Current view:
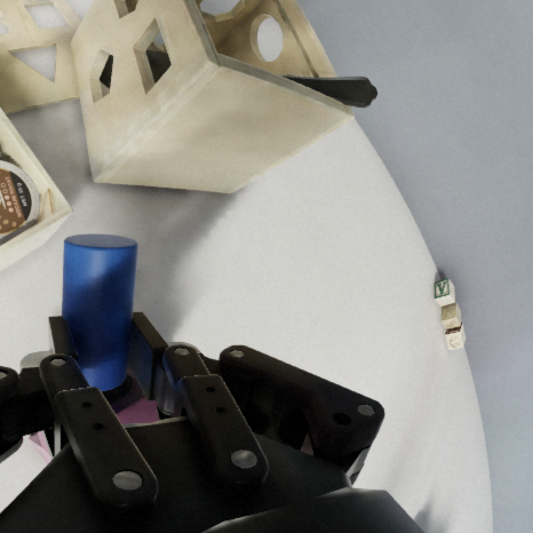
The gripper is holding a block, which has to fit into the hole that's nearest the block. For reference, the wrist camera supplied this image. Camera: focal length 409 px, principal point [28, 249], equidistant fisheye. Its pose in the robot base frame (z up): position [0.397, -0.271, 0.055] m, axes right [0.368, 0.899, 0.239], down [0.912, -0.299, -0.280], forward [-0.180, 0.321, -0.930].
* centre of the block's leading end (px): [92, 374]
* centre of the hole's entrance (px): [96, 387]
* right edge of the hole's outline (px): [128, 379]
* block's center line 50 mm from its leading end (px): [100, 264]
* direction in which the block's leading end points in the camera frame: [-0.01, 0.98, 0.22]
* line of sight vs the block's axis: 60°
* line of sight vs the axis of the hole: 58°
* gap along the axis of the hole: 8 mm
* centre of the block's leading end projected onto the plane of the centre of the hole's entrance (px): [96, 390]
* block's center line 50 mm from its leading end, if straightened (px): [67, 267]
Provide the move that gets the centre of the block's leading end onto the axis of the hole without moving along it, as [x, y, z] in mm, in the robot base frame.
[-0.6, 1.0, -1.5]
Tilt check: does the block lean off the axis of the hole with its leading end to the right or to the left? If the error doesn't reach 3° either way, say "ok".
left
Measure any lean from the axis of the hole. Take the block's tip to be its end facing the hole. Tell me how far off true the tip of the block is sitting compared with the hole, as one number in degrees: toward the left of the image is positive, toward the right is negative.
15°
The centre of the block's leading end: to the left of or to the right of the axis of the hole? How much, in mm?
0 mm
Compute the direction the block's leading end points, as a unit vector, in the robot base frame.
[0.85, -0.23, -0.48]
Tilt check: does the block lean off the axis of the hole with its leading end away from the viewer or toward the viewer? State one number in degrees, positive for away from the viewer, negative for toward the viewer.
+1
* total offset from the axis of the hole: 2 mm
